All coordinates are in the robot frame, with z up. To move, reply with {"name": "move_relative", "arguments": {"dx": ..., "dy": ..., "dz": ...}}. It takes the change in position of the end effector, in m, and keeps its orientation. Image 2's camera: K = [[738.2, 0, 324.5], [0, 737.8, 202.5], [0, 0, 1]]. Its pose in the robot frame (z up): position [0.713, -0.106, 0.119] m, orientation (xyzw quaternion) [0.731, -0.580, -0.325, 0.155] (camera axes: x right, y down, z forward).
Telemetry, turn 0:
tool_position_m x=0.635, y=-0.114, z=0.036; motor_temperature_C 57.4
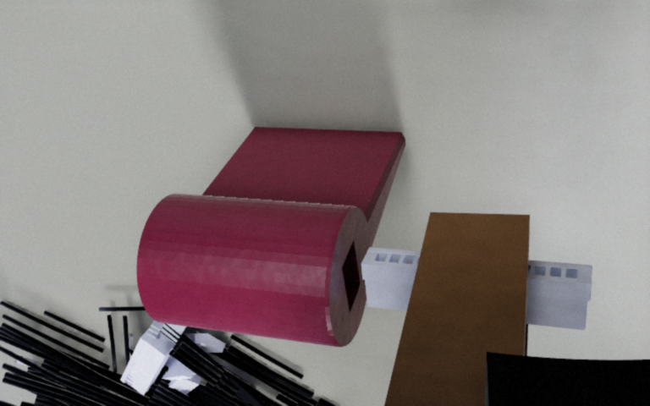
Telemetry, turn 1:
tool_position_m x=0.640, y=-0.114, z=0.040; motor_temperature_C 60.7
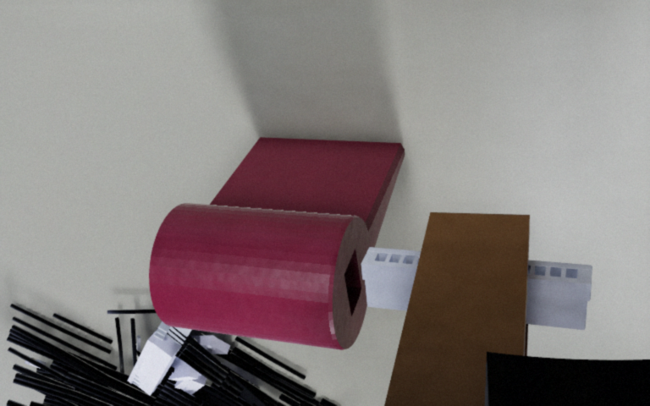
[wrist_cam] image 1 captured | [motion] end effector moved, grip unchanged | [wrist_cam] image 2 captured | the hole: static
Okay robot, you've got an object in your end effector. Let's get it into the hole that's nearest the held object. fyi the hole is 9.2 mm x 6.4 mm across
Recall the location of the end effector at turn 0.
x=0.635, y=-0.114, z=0.036
